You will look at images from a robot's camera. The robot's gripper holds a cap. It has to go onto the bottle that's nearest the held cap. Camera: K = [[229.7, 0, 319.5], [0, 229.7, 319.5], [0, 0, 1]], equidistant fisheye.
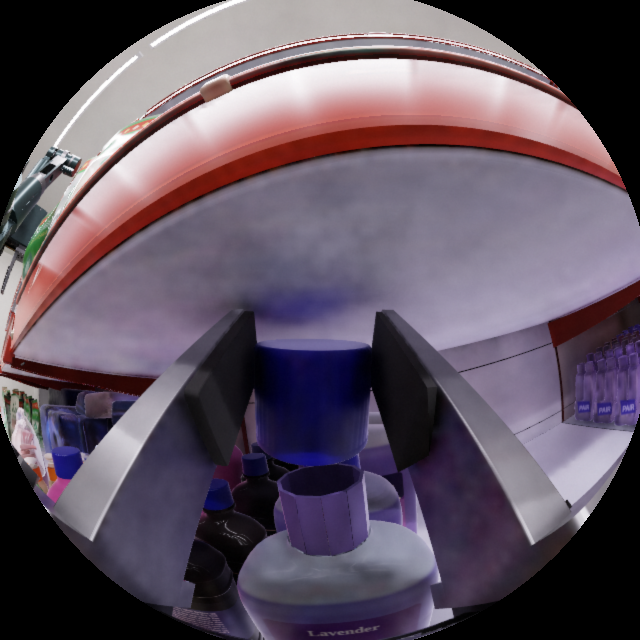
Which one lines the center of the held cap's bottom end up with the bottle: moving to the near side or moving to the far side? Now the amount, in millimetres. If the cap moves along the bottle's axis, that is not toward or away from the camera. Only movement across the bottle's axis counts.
3.2 mm to the far side
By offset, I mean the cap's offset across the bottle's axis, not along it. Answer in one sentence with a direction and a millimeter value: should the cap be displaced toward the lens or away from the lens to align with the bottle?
It should be displaced 3.2 mm away from the lens.
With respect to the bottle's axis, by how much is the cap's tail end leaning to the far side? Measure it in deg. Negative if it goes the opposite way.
-16
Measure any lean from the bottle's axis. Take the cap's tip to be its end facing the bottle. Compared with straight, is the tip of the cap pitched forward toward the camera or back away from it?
The tip is pitched back away from the camera.
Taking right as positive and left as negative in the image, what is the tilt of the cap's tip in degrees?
-7°
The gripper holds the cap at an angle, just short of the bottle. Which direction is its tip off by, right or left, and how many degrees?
Left, 7 degrees
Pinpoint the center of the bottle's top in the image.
(319, 478)
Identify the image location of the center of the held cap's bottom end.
(311, 434)
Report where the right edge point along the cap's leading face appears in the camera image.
(365, 431)
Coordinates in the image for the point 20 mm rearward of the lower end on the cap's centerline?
(312, 381)
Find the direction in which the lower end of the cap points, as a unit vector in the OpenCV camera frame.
[-0.02, 1.00, 0.00]
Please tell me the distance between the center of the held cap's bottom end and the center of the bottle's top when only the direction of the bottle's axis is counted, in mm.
19.0
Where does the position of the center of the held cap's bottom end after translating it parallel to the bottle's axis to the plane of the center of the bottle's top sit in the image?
(318, 481)
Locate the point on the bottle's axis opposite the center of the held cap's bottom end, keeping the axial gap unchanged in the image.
(313, 432)
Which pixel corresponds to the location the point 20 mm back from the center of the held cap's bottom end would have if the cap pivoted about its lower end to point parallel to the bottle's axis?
(304, 380)
